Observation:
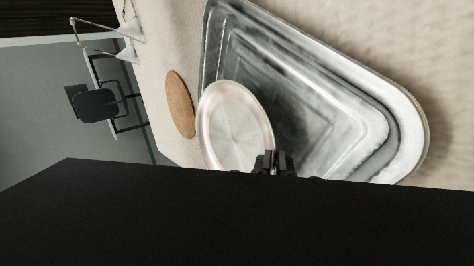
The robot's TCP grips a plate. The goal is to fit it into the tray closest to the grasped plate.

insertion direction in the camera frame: [0.83, -0.31, 0.47]
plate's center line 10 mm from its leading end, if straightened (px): (226, 142)
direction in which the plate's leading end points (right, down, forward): [0.77, -0.25, 0.59]
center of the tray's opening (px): (255, 115)
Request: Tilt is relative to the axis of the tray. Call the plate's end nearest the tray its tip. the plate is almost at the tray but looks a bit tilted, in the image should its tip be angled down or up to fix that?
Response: its tip should be angled up.
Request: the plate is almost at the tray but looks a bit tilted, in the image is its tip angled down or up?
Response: its tip is angled down.
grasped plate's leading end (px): (233, 140)
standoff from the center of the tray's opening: 17.8 mm
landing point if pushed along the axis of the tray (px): (244, 135)
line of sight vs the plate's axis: 51 deg
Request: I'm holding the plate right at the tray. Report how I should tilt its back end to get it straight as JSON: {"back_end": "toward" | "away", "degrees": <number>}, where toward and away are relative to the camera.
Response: {"back_end": "away", "degrees": 8}
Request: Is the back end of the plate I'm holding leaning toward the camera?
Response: Yes.
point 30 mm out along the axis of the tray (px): (233, 122)
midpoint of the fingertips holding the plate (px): (274, 162)
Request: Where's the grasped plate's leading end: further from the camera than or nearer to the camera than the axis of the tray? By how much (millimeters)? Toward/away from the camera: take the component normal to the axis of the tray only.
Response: 32.6 mm further
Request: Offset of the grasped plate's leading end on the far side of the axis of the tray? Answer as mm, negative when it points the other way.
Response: 32.6
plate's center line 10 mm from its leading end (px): (227, 142)
